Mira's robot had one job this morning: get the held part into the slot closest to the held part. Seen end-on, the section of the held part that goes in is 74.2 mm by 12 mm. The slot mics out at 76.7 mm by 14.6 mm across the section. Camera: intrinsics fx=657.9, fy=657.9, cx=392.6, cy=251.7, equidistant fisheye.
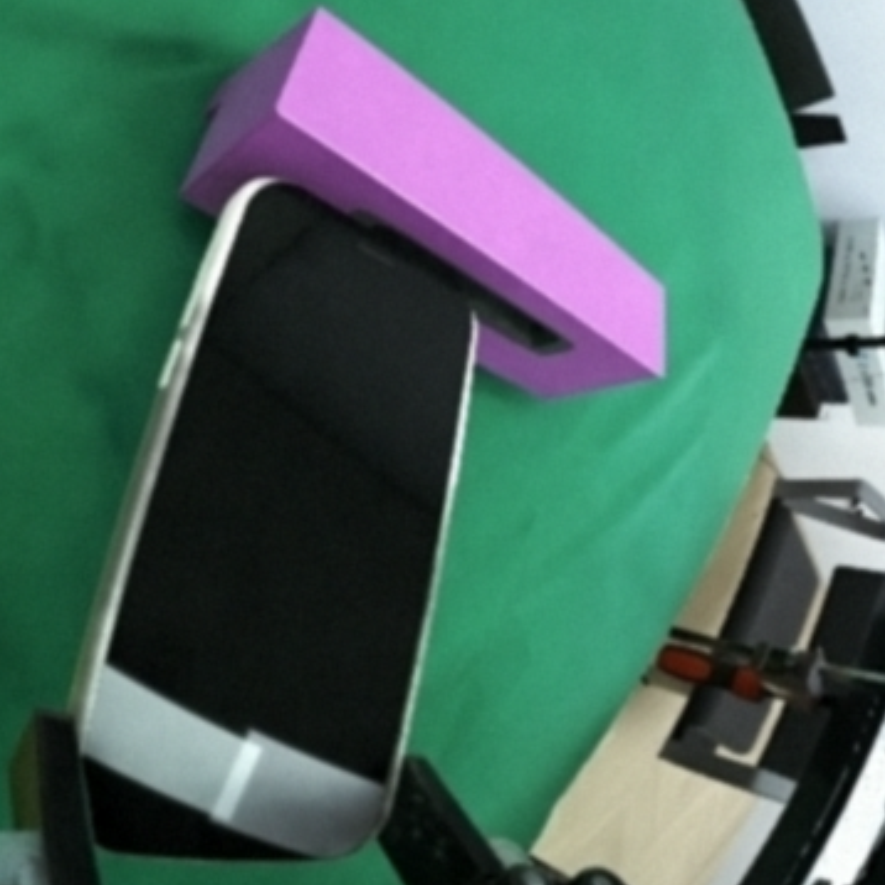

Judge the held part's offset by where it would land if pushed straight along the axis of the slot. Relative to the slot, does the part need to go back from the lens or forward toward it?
Back from the lens, 24 mm.

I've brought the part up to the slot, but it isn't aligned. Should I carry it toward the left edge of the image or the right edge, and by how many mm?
The right edge, 28 mm

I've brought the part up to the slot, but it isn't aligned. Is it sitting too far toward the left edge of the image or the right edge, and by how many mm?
The left edge, 28 mm
